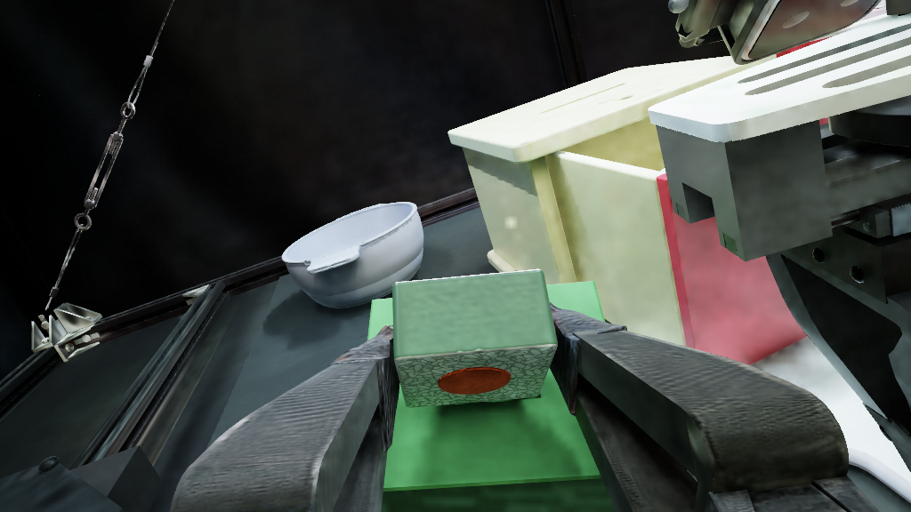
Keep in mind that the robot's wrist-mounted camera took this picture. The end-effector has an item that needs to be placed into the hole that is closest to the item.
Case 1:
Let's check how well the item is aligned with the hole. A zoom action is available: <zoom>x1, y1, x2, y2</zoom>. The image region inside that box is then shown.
<zoom>320, 190, 600, 470</zoom>
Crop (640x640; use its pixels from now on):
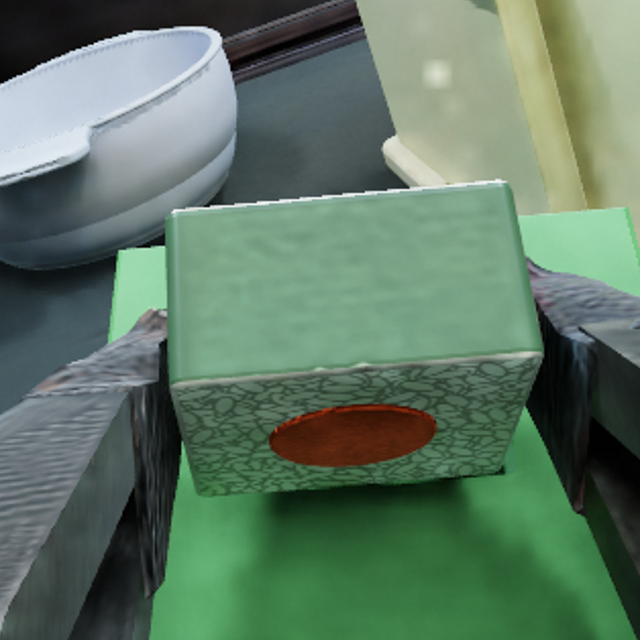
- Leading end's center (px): [340, 403]
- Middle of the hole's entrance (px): [362, 408]
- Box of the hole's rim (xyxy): [218, 326, 518, 496]
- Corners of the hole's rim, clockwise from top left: [223, 348], [496, 326], [518, 475], [218, 496]
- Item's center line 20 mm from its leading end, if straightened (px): [324, 312]
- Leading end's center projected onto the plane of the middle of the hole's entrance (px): [347, 440]

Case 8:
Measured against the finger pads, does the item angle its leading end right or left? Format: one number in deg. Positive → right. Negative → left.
-0.1

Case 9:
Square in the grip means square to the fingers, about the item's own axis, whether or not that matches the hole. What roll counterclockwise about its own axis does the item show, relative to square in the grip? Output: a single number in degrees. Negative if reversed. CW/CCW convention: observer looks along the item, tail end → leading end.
-0.9

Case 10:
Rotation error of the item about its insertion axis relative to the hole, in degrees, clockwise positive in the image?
-2.9

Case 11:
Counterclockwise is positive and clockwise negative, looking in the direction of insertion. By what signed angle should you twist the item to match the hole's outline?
-2.9°

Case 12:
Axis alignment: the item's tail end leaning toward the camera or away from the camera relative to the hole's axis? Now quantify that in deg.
Toward, 11.9°

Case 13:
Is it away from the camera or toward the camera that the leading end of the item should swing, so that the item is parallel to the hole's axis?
Toward

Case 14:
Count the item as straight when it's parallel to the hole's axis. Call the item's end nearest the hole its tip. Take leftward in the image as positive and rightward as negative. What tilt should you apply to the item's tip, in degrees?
-3.7°

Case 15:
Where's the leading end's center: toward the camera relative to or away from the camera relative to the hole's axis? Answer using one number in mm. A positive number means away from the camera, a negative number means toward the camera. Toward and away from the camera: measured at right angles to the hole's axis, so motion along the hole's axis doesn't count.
-4.4

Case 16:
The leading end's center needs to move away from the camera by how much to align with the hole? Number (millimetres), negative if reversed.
4.4
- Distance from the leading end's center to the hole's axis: 5.2 mm
